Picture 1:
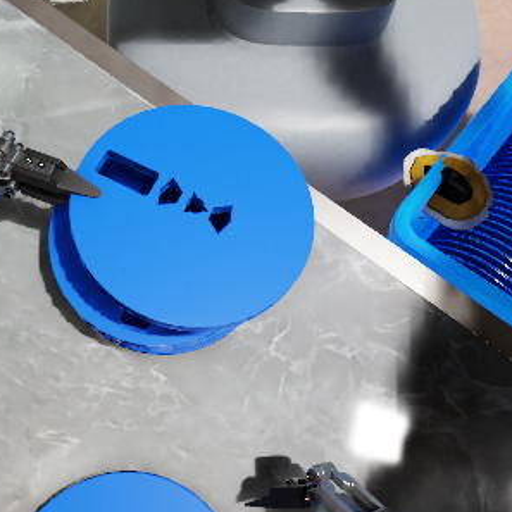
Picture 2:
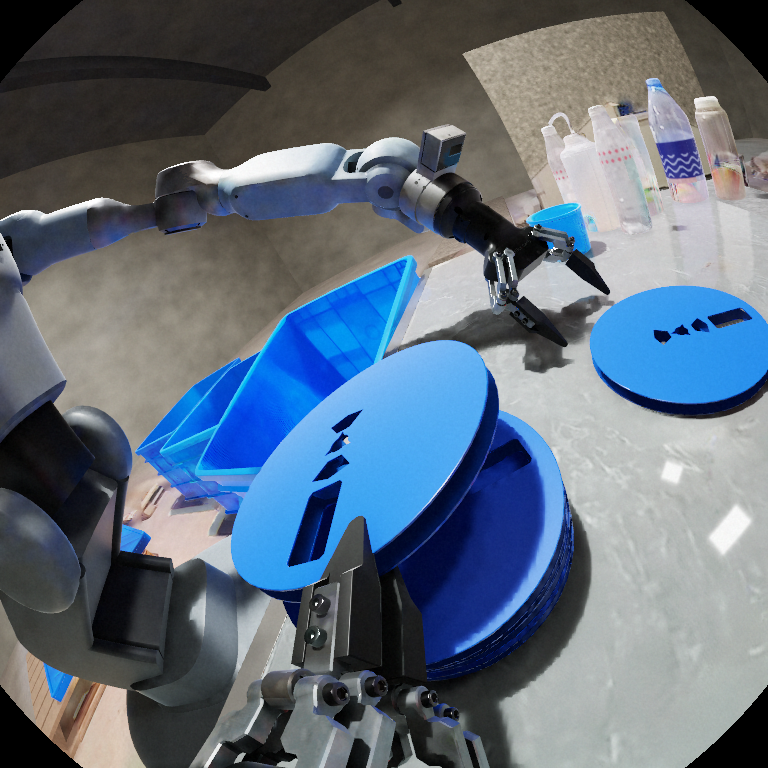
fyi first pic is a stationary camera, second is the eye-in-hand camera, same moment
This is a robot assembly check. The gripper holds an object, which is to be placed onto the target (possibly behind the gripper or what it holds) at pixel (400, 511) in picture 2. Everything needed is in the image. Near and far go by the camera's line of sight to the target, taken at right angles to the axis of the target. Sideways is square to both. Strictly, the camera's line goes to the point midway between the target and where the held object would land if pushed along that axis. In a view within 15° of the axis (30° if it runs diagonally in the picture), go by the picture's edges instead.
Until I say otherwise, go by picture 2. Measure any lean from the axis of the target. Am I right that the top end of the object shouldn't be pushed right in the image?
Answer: No
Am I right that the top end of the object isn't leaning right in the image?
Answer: Yes
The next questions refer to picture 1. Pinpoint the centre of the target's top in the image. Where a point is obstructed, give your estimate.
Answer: (161, 231)
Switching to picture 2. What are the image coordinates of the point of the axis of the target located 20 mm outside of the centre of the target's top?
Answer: (383, 491)
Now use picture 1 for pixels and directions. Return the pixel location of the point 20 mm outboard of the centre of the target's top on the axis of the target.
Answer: (160, 223)
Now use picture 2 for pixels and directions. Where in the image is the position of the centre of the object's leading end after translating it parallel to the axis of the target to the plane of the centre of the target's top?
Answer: (380, 491)
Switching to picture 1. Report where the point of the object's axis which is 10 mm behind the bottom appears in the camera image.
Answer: (194, 206)
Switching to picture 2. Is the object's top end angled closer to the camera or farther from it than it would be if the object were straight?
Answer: It's angled farther from the camera.
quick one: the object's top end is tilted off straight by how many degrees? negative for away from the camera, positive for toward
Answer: -7°
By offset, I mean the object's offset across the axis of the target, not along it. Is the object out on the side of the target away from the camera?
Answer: Yes
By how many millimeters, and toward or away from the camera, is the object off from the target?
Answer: 25.0 mm away from the camera.
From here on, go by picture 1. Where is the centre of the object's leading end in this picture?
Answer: (193, 212)
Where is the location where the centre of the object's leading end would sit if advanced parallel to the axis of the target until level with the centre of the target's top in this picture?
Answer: (192, 226)
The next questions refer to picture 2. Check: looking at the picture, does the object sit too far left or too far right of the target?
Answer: Too far left
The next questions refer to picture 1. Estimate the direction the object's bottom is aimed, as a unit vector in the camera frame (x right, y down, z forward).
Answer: [-0.13, 0.44, 0.89]
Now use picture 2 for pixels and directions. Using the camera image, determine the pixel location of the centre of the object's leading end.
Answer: (352, 457)
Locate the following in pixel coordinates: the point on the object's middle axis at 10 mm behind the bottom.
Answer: (341, 445)
